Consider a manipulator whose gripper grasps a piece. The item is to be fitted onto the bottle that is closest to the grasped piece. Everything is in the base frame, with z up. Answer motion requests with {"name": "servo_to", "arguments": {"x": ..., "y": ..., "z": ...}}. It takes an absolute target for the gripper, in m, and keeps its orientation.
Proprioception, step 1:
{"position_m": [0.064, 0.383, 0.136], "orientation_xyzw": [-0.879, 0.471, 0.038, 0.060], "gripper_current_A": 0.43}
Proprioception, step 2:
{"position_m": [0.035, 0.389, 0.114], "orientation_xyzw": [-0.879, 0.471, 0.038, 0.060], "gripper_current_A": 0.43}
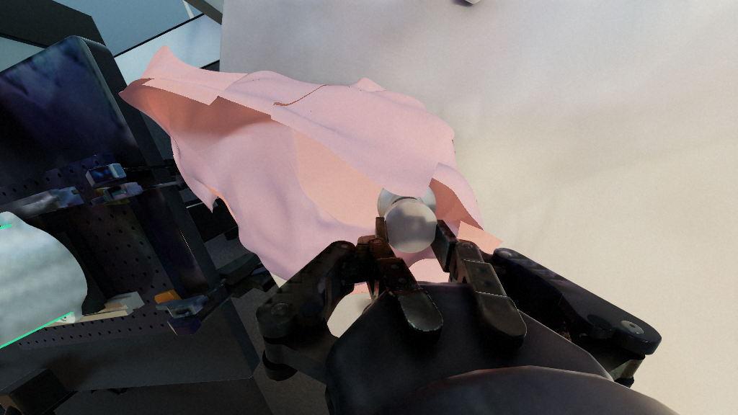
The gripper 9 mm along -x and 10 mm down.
{"name": "servo_to", "arguments": {"x": 0.026, "y": 0.389, "z": 0.104}}
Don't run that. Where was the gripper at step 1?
[0.064, 0.383, 0.136]
